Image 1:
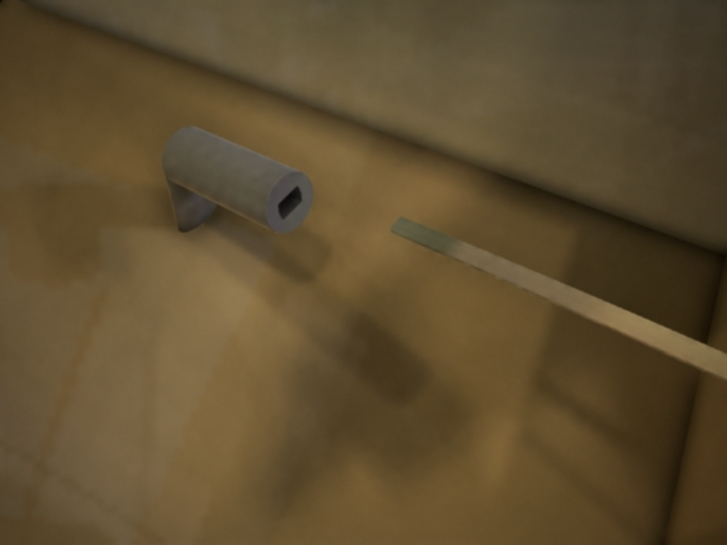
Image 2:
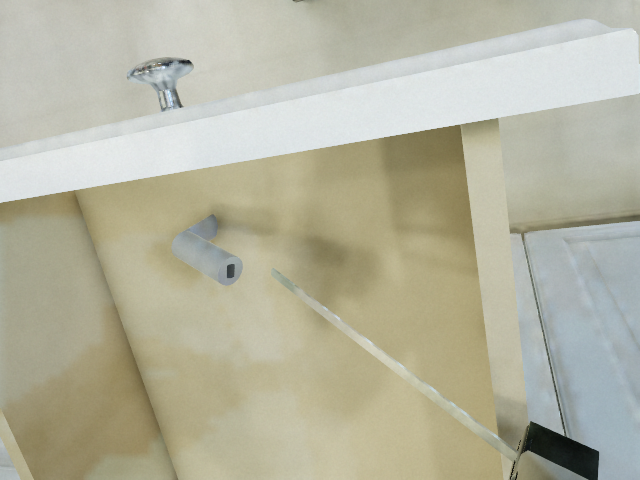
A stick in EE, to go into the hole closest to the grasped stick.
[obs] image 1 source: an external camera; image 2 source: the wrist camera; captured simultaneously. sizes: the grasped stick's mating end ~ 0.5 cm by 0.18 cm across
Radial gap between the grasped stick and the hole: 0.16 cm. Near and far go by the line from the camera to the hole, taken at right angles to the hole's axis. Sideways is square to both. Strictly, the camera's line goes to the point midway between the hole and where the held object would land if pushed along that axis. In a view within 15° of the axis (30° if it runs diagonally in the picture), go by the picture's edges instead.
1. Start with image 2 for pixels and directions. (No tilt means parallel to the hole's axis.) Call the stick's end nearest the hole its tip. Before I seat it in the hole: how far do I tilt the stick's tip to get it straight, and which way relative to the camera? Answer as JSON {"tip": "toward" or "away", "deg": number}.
{"tip": "toward", "deg": 2}

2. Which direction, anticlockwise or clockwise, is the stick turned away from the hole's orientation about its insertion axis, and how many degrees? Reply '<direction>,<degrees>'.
anticlockwise,7

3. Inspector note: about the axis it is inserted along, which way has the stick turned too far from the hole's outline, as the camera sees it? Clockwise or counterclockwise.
counterclockwise

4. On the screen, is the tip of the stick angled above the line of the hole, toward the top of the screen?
Yes

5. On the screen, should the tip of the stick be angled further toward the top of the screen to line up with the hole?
No

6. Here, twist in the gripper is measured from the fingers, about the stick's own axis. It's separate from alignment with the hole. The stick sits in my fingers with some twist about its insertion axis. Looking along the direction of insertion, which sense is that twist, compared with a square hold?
Counterclockwise

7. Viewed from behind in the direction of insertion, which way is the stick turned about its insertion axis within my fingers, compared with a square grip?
Anticlockwise

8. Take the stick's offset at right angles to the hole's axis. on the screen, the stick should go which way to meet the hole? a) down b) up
a
